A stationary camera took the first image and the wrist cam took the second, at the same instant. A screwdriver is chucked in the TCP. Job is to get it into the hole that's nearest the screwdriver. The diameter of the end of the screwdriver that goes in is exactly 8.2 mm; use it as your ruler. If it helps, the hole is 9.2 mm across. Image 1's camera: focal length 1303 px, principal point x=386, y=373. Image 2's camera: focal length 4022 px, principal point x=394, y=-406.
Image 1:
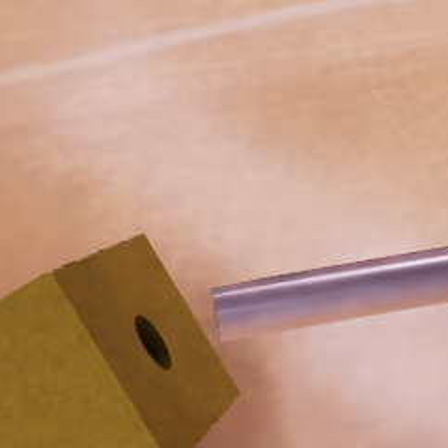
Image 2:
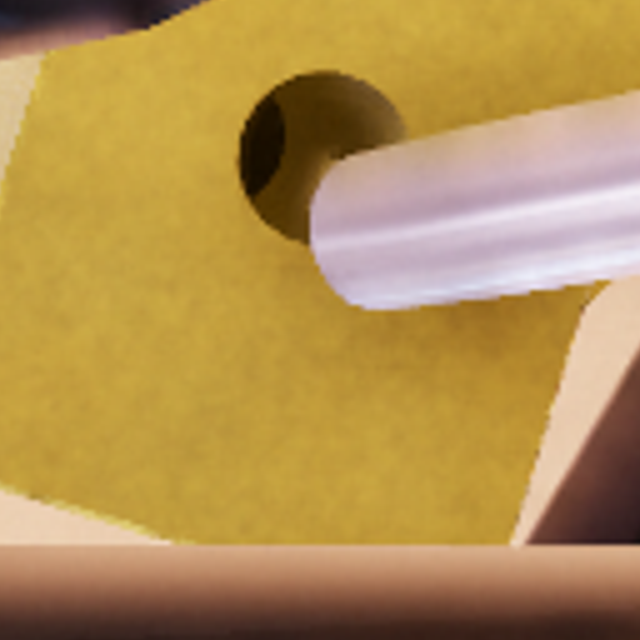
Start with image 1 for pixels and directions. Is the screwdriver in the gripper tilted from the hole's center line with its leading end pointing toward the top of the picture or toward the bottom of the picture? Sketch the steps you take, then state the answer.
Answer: Leading end at x=215, y=314
30 mm back along its center line: x=417, y=279
If it were straight, that would be at x=395, y=211
The difference has a component of 71.2 px toward the bottom of the picture
At about 6.99 px/mm, that's 71.2 / 6.99 = 10.2 mm
Its back end leans asin(10.2 / 30) = 20° that way, so its leading end points toward the top of the picture
So: Up

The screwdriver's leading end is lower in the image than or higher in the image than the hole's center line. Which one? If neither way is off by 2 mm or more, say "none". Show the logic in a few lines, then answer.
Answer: Leading end at x=215, y=314, hole at x=153, y=342
Gap along the axis ≈ 11.1 mm
Pushed straight in, it lands at x=151, y=351
Its miss has a component of 7.1 px toward the bottom of the picture
Scale that way ≈ 6.88 px/mm
Offset = 7.1 / 6.88 = 1.0 mm
So: none

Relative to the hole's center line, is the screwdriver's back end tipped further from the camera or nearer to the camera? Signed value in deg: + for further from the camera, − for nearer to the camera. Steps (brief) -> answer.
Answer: If it were straight, the screwdriver would be seen about 74° from end-on
It's seen about 92° from end-on
Its back end leans 92 - 74 = 18° further from the camera, so its leading end points nearer to the camera
So: 18

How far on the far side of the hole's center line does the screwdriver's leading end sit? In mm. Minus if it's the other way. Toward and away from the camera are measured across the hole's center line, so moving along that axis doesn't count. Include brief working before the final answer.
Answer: Image 1: leading end at x=215, y=314, hole at x=153, y=342
Image 2: leading end at x=372, y=231, hole at x=325, y=158
Let g be the gap along the axis, d the offset away from image 1's camera, and s the offset downward in image 1
s ≈ 1.0 mm
In image 1 it looks 9.6 mm out along the axis: 0.95 g + 0.32 d = 9.6
In image 2 it looks 3.0 mm across the axis (down is positive): -0.99 d + 0.15 s = 3.0
Solving: g = 11.1 mm, d = -2.9 mm
So: -2.9
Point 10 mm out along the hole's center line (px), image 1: x=210, y=309
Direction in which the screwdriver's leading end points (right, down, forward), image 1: [-0.97, 0.18, -0.16]
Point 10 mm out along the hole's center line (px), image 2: x=368, y=167
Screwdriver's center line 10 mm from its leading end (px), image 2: x=502, y=207
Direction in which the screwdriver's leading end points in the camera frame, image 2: [-0.61, 0.23, 0.76]
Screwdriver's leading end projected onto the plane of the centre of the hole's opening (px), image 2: x=324, y=218

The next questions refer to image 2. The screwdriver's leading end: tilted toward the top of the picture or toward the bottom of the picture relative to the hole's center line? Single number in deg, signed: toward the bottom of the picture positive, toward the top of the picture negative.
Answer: 9

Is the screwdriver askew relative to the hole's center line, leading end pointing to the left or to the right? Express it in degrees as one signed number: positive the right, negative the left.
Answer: -25

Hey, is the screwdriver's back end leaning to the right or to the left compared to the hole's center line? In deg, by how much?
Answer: 25° right
